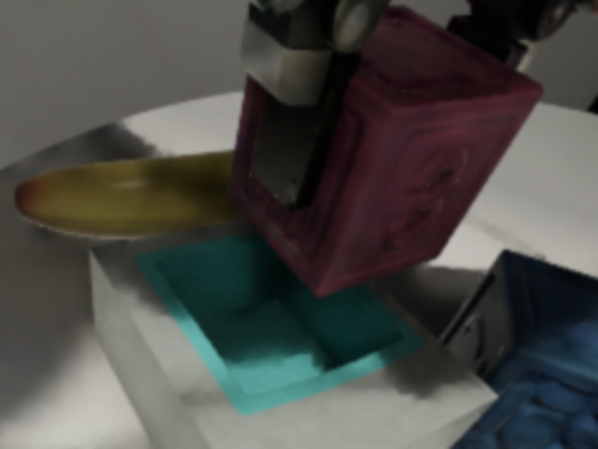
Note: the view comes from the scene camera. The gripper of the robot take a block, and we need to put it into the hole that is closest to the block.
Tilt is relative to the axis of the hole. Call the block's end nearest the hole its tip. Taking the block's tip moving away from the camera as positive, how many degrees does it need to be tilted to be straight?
-4°
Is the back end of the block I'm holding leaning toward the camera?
Yes.
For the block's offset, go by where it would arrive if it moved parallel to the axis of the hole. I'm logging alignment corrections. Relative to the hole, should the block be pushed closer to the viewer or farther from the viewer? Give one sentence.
It should be pushed closer to the viewer.
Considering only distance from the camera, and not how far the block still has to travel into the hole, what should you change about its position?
Move it closer to the camera
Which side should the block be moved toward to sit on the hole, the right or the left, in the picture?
left
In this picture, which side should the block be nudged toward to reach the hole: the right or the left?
It should be nudged toward the left.
